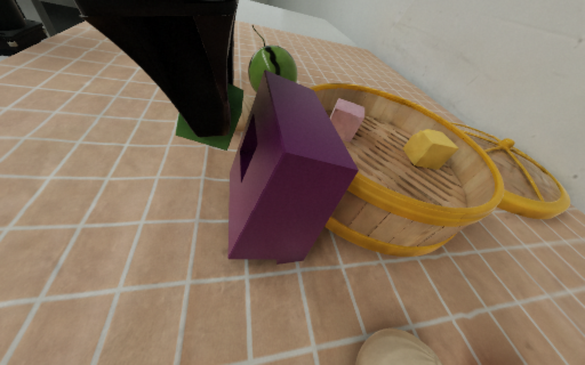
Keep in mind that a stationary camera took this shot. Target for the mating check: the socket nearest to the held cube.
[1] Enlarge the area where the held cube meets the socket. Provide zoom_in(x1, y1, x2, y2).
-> zoom_in(150, 70, 350, 270)
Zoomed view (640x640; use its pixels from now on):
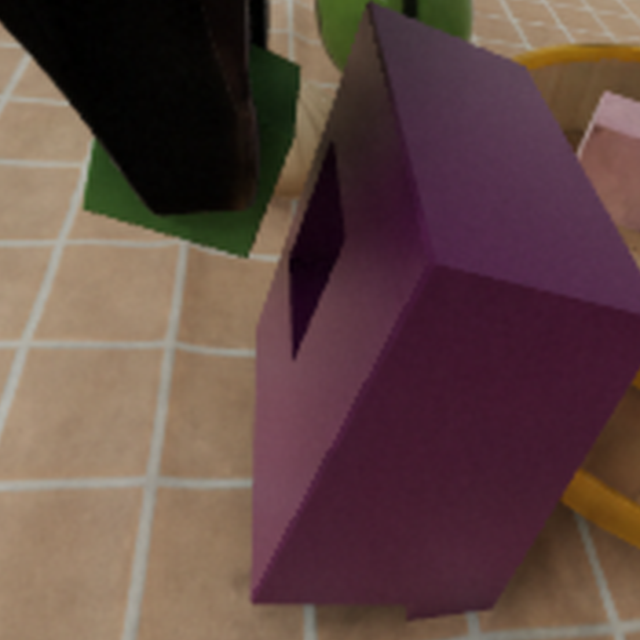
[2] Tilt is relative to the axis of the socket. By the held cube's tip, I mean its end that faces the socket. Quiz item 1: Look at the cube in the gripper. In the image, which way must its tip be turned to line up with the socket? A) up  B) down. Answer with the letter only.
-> A
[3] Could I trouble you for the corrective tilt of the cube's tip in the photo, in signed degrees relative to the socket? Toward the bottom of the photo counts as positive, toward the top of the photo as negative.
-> -5°
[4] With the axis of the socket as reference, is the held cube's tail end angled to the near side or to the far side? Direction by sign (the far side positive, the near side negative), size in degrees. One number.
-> +2
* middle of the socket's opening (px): (312, 249)
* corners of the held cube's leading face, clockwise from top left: (302, 62), (296, 136), (247, 262), (260, 180)
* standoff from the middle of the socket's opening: 8 mm
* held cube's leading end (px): (275, 161)
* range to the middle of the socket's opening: 14.5 cm
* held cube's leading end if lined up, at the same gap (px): (272, 240)
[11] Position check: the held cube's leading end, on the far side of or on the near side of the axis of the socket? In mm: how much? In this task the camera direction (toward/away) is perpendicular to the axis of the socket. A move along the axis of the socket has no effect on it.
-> Unclear from this view: probably between 17 mm to the far side and 32 mm to the far side. A closer look or another angle would help.
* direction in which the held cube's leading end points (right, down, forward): [0.87, 0.25, 0.42]
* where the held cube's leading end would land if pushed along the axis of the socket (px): (311, 172)
